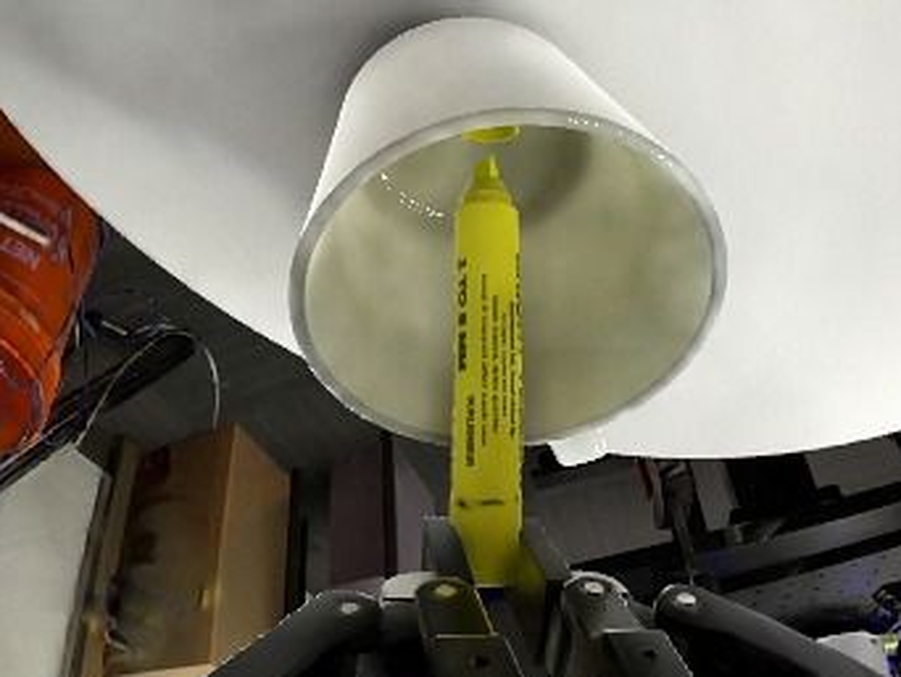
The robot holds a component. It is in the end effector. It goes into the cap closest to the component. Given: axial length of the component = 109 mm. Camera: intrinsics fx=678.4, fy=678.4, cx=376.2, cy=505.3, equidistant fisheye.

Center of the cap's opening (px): (486, 130)
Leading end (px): (486, 156)
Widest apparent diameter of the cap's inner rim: 56 px
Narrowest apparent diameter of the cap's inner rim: 23 px
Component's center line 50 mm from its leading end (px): (489, 341)
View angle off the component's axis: 65 degrees
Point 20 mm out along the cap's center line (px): (488, 200)
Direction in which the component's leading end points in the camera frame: [0.01, -1.00, -0.08]
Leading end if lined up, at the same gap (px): (487, 153)
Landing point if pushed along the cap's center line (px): (485, 134)
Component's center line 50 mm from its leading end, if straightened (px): (488, 342)
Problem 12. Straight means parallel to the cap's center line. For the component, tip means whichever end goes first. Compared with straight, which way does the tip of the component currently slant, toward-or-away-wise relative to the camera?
Away from the camera
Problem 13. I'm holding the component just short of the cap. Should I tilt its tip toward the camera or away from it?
Toward the camera.
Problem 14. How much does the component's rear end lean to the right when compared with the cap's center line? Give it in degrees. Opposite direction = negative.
0
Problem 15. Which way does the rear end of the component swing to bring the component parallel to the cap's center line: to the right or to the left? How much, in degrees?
0 degrees
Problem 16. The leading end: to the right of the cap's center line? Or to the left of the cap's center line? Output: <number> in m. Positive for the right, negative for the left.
-0.0003
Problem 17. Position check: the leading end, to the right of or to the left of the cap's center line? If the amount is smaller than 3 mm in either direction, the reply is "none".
none
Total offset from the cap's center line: 0.0023 m
